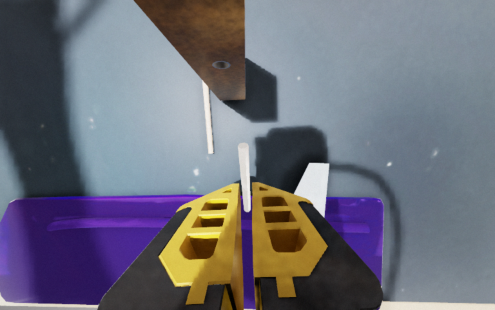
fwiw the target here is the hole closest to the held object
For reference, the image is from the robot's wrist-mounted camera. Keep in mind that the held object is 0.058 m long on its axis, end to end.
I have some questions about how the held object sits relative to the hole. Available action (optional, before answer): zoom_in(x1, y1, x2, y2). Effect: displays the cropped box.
zoom_in(140, 0, 330, 190)
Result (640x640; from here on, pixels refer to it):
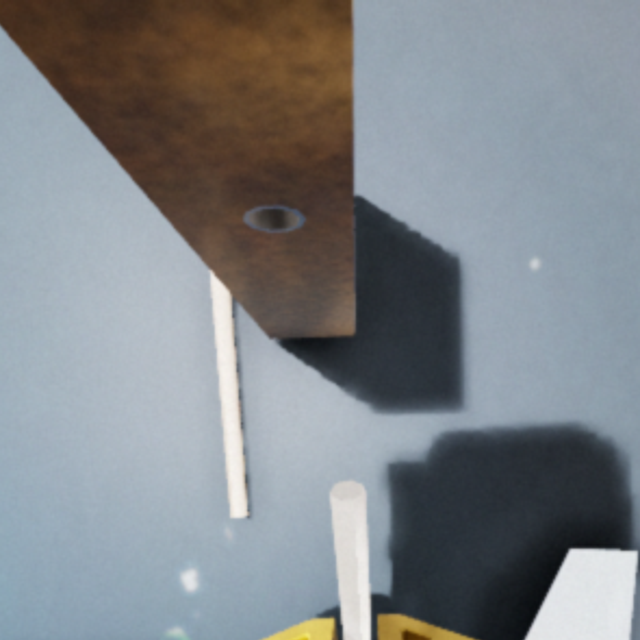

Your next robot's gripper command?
Swing the held object's rear end 2° left and 32° toward the camera, pivoting on its leading end. Shift the held object 7.2 mm left and 8.0 mm toward the camera. Then slide it straight in.
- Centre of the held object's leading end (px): (347, 490)
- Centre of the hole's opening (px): (274, 219)
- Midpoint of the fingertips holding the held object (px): (357, 632)
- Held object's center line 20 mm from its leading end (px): (354, 586)
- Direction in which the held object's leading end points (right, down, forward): [-0.03, -0.75, -0.67]
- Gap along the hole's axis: 31.3 mm
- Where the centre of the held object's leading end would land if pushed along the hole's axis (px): (336, 245)
